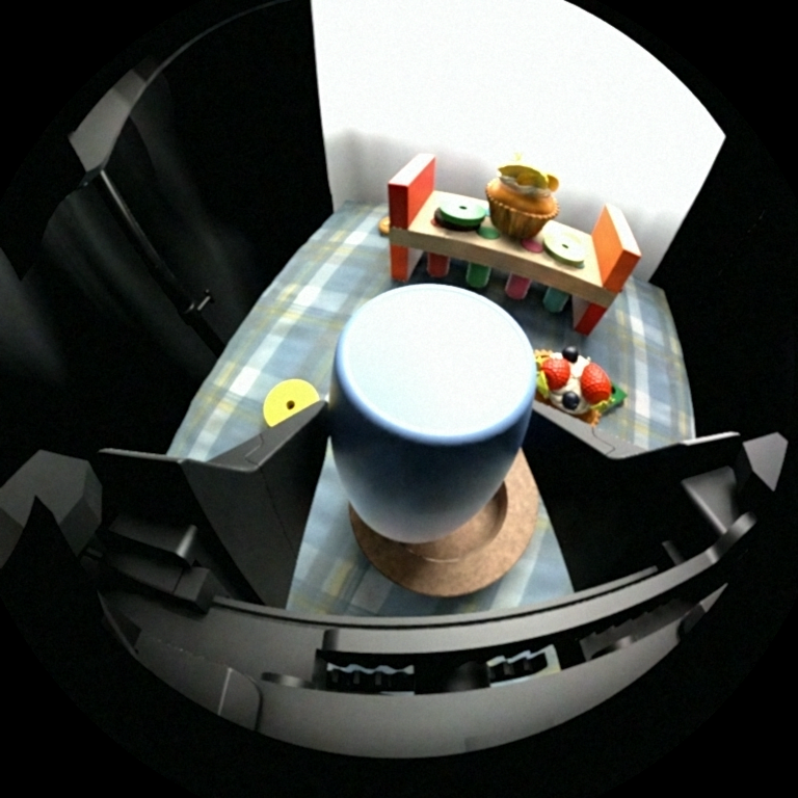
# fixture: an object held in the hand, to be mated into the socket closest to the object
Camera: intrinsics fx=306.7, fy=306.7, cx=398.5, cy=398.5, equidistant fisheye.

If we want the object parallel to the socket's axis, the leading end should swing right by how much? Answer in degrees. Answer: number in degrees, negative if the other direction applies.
1.2
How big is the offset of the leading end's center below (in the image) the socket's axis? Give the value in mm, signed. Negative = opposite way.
-12.0
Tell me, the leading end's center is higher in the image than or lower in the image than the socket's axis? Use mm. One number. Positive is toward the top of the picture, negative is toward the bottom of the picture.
12.0
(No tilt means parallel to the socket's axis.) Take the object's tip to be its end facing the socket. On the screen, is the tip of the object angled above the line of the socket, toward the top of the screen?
No
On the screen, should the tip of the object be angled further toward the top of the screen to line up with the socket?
Yes
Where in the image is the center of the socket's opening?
(447, 499)
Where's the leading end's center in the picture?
(415, 473)
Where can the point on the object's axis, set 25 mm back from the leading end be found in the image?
(418, 458)
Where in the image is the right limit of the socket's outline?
(507, 495)
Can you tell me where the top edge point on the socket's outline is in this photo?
(444, 439)
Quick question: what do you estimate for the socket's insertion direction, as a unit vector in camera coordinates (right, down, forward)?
[0.01, 0.44, 0.90]
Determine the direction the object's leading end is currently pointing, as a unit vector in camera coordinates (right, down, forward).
[-0.01, 0.51, 0.86]
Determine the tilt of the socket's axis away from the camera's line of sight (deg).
11.1
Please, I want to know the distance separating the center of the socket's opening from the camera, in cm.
18.9 cm
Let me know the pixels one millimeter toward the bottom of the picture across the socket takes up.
1.6
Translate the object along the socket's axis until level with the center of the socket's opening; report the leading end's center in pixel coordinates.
(414, 480)
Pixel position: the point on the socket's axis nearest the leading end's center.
(452, 494)
